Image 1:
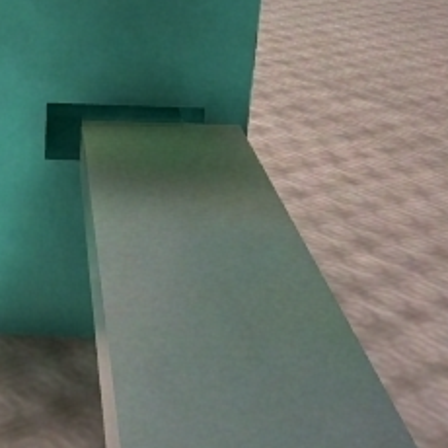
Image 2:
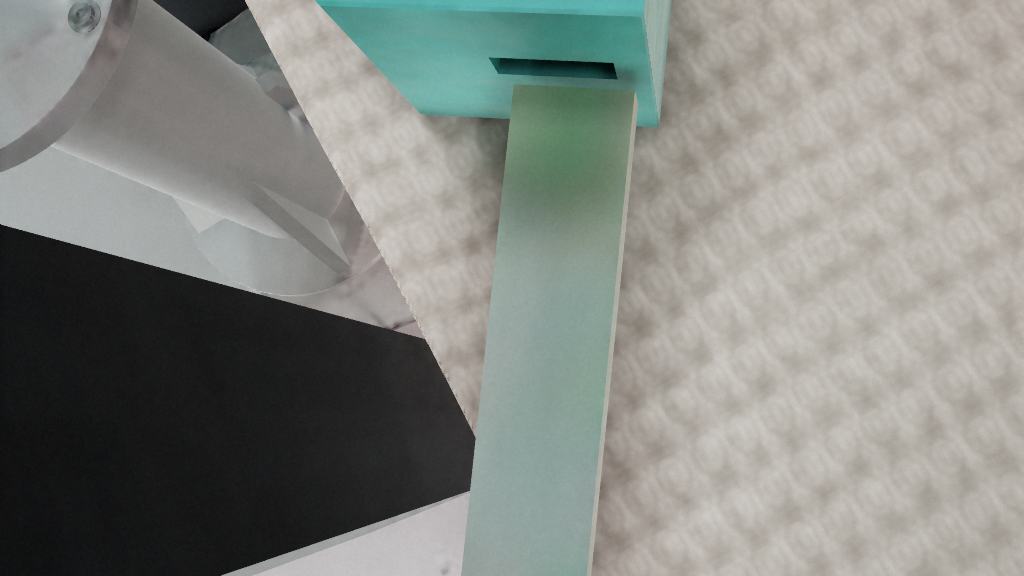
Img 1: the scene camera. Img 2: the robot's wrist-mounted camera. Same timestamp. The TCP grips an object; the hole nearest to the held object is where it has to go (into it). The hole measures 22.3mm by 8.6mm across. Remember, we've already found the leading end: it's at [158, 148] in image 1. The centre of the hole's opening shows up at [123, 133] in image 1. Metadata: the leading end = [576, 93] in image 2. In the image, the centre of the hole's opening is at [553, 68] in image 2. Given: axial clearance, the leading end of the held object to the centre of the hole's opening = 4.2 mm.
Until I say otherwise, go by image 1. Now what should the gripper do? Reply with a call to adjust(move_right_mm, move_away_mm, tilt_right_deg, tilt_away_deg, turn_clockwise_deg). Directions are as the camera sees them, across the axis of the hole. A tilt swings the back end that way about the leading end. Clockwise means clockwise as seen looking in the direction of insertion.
adjust(-4.2, -1.8, 0, 0, 0)
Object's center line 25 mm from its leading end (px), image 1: [182, 224]
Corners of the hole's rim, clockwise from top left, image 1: [46, 102], [205, 107], [200, 164], [44, 159]
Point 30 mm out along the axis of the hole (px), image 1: [141, 220]
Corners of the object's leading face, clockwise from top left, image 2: [513, 84], [635, 88], [638, 102], [521, 97]
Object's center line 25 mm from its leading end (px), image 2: [562, 231]
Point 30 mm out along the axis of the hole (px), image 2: [535, 232]
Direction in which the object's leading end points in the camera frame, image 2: [0.11, -0.99, 0.10]
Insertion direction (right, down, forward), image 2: [0.11, -0.99, 0.11]
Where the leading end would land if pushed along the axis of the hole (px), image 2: [579, 70]
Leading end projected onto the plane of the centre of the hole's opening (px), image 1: [155, 138]
